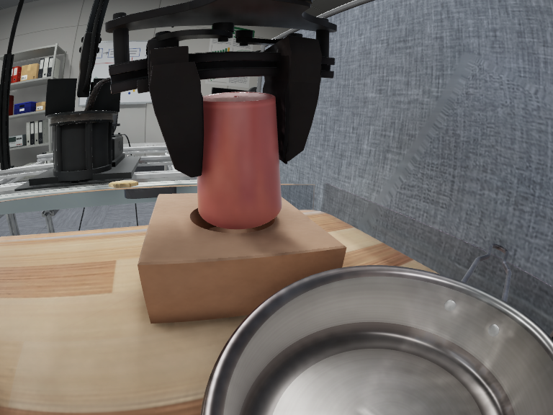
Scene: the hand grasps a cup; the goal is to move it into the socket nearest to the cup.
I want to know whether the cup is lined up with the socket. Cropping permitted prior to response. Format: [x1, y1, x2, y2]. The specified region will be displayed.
[110, 70, 360, 320]
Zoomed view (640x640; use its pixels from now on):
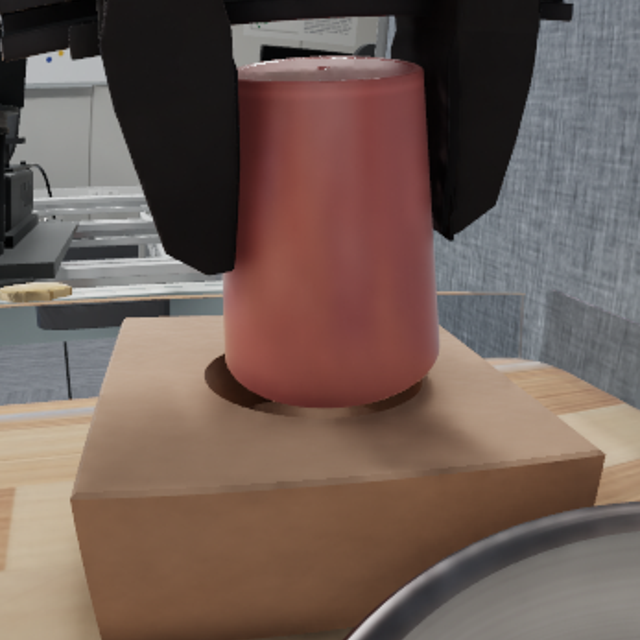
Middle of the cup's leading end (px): (332, 343)
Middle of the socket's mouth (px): (313, 372)
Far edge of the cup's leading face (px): (331, 293)
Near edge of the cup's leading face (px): (333, 409)
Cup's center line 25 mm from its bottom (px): (327, 223)
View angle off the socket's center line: 69.7°
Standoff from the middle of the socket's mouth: 0.6 cm
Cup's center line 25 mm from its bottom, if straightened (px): (339, 215)
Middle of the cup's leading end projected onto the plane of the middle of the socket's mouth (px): (330, 370)
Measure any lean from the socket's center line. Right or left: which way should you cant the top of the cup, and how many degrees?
Right, 4.9 degrees
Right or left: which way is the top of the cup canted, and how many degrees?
Left, 4.9 degrees
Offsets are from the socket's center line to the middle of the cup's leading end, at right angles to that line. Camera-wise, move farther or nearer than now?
Nearer
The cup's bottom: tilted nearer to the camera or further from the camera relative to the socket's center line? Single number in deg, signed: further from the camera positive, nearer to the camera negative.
14.5
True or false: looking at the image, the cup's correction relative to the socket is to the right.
False
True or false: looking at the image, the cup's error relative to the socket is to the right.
True
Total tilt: 15.3°
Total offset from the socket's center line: 0.4 cm
